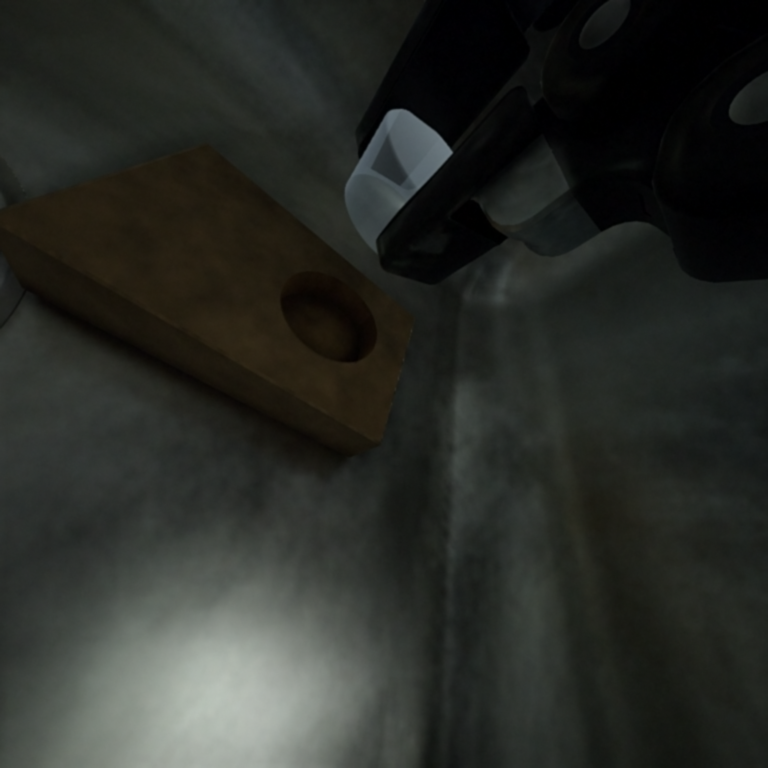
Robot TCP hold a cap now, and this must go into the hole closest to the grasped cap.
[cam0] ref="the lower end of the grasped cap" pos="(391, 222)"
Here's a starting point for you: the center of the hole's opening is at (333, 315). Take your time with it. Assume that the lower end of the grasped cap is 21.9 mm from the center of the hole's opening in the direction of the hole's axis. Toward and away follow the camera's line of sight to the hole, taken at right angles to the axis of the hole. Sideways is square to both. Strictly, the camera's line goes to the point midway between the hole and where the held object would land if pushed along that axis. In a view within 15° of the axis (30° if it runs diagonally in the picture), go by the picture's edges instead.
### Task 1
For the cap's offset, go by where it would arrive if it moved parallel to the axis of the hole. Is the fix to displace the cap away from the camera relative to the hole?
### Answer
No
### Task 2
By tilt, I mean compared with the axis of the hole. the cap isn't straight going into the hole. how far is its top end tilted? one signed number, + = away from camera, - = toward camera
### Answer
-7°
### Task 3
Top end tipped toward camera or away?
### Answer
toward
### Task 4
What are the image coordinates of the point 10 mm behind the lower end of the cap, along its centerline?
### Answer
(414, 194)
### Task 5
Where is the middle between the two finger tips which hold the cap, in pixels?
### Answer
(390, 216)
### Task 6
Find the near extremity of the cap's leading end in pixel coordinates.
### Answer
(370, 247)
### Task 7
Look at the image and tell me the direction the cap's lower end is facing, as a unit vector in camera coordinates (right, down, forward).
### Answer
[-0.58, 0.27, 0.77]
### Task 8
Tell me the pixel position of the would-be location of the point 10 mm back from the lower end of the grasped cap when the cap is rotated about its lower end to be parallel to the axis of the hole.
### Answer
(414, 190)
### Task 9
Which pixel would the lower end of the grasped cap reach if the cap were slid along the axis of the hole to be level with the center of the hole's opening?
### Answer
(352, 274)
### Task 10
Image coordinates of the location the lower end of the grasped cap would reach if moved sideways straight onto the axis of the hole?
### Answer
(376, 262)
